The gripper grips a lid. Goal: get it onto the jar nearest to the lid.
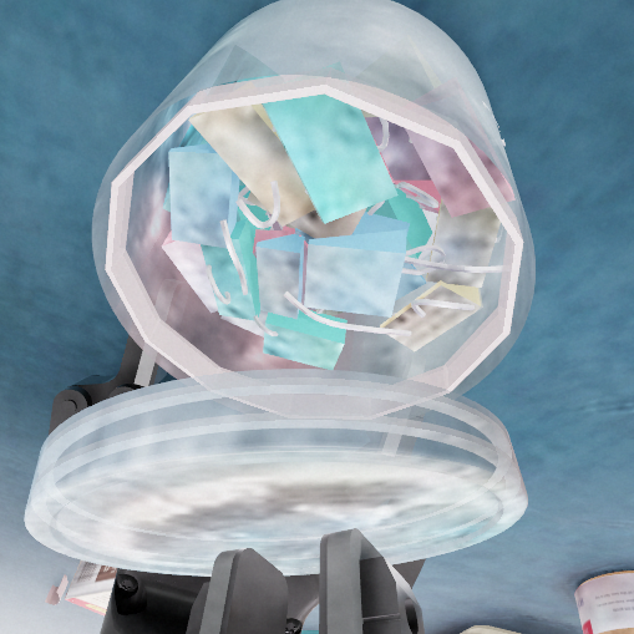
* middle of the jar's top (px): (301, 300)
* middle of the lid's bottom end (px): (278, 480)
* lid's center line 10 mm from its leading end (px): (279, 526)
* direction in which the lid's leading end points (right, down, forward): [-0.04, -0.82, 0.57]
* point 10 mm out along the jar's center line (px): (294, 330)
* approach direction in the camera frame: [0.17, -0.70, 0.70]
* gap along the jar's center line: 29.4 mm
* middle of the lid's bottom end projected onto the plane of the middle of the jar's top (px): (297, 383)
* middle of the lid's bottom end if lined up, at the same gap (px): (278, 402)

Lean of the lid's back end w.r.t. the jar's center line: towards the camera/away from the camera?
away

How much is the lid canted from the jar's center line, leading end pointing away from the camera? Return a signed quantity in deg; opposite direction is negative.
-9

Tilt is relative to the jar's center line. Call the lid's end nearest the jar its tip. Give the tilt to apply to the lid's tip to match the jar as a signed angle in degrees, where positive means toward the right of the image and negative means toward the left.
+13°

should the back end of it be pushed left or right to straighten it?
left

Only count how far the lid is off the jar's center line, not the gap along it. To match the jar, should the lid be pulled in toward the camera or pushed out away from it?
Pulled in

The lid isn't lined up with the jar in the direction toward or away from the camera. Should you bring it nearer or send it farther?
Nearer
